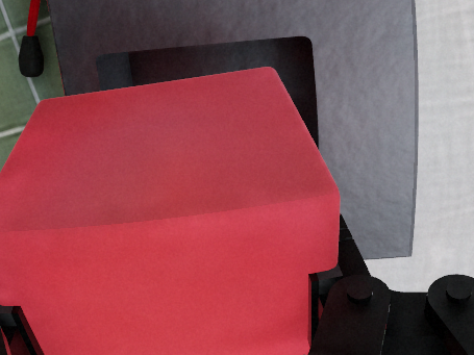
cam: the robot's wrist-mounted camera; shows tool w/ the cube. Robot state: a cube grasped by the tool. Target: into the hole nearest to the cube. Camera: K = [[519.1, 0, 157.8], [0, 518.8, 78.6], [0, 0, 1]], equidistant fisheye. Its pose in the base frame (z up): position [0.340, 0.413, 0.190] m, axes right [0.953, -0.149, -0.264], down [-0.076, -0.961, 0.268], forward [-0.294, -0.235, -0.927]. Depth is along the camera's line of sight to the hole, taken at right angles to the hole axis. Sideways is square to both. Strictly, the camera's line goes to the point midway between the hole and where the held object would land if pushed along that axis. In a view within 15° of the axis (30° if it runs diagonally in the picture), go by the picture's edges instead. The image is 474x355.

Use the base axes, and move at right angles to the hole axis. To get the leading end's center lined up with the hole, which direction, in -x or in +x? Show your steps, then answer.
Move right ≈ 7.2 mm, along [0.86, -0.52, 0.00]
Move away from the camera ≈ -4.6 mm, along [-0.52, -0.86, 0.00]
x: 7.2 × 0.86 + -4.6 × -0.52 = 8.6 mm
=> +x
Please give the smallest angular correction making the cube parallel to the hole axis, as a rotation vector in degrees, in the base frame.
[-8, -13, 0]
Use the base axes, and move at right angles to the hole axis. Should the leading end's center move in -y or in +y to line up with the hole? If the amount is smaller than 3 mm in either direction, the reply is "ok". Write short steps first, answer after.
Move right ≈ 7.2 mm, along [0.86, -0.52, 0.00]
Move away from the camera ≈ -4.6 mm, along [-0.52, -0.86, 0.00]
y: 7.2 × -0.52 + -4.6 × -0.86 = 0.2 mm
=> ok
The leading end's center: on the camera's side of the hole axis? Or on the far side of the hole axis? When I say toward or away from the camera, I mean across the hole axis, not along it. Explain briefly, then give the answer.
Leading end at (171, 179), hole at (211, 147)
Gap along the axis ≈ 25.8 mm
Pushed straight in, it lands at (188, 148)
Its miss has a component of 11.2 px away from the camera
Scale that way ≈ 2.46 px/mm
Offset = 11.2 / 2.46 = 4.6 mm
=> Far side
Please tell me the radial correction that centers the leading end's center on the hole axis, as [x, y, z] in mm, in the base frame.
[8.6, 0.2, 0.0]
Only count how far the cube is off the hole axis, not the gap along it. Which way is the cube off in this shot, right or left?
It's off to the left.
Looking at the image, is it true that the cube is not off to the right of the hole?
Yes
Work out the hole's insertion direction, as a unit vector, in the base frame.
[0.00, 0.00, -1.00]
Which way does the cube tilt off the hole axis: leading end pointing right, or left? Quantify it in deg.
Left, 15 degrees
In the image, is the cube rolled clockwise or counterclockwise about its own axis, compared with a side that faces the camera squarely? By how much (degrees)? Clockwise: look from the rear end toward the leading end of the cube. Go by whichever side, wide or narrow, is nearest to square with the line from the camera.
Counterclockwise, 8 degrees
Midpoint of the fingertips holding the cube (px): (170, 242)
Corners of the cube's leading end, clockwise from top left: (37, 98), (273, 63), (285, 244), (89, 267)
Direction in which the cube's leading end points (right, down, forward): [0.02, -0.38, 0.93]
